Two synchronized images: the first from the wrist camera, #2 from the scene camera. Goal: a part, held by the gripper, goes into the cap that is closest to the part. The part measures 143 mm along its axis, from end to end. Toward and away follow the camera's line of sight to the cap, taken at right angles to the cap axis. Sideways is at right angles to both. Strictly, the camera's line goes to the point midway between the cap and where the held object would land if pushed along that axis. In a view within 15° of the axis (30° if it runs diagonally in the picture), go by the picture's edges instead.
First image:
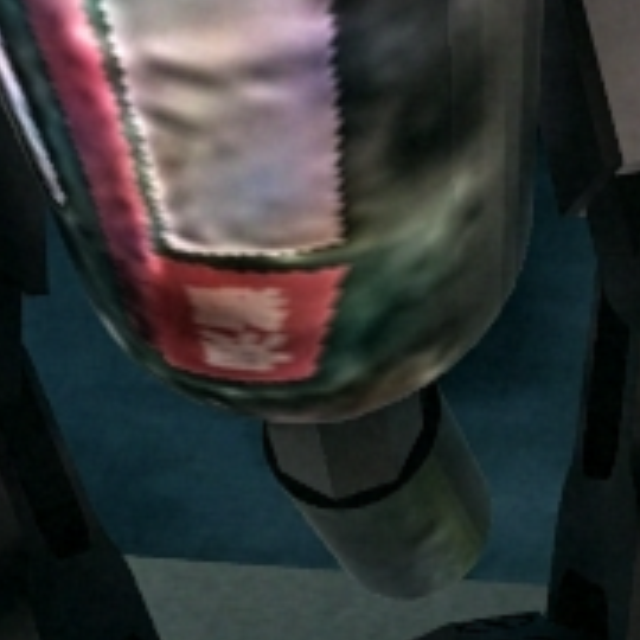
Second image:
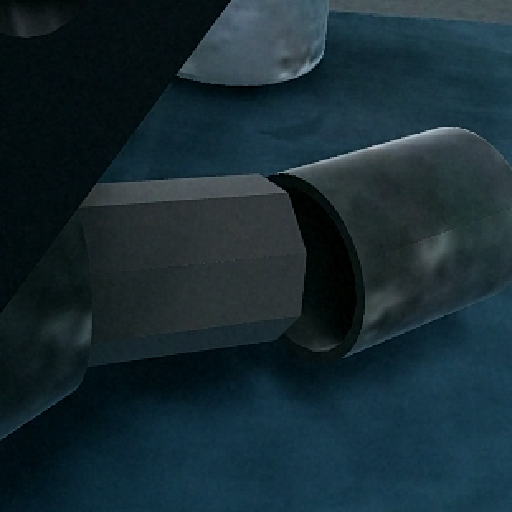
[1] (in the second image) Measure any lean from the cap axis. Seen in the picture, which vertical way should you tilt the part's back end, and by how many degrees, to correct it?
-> Down, 11.4°
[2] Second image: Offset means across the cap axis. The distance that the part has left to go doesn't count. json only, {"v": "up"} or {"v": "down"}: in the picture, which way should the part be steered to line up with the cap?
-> {"v": "down"}
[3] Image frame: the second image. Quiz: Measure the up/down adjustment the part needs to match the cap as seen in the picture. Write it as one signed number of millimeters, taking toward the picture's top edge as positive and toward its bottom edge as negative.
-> -3.0 mm
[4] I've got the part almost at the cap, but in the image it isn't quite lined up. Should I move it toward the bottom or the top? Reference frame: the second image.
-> bottom
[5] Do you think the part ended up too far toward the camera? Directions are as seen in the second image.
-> Yes
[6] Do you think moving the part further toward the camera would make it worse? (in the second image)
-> Yes
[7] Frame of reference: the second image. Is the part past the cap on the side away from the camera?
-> No
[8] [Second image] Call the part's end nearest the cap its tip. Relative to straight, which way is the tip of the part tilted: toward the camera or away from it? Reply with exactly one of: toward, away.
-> toward
